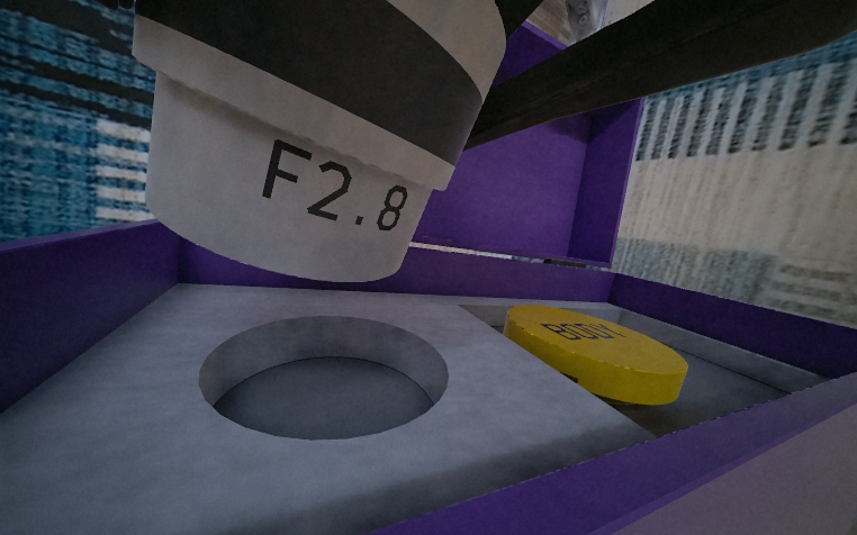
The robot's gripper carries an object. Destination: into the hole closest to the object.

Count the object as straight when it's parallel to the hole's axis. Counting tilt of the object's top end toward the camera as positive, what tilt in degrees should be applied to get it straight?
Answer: -13°
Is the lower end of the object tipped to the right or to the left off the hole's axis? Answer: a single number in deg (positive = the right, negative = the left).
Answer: -10
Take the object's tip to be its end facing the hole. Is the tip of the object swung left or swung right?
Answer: It's swung left.
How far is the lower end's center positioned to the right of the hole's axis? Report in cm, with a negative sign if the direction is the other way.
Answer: -1.27
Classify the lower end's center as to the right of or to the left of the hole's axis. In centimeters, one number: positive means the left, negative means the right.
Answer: 1.27
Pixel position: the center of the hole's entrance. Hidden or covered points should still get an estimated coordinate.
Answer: [340, 355]
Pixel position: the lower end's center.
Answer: [298, 226]
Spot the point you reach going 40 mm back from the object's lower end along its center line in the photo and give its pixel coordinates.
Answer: [354, 25]
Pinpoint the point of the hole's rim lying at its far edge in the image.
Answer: [337, 315]
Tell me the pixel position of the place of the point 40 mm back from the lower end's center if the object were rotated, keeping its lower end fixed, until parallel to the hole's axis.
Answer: [316, 28]
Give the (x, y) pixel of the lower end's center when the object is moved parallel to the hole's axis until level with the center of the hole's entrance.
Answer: [285, 358]
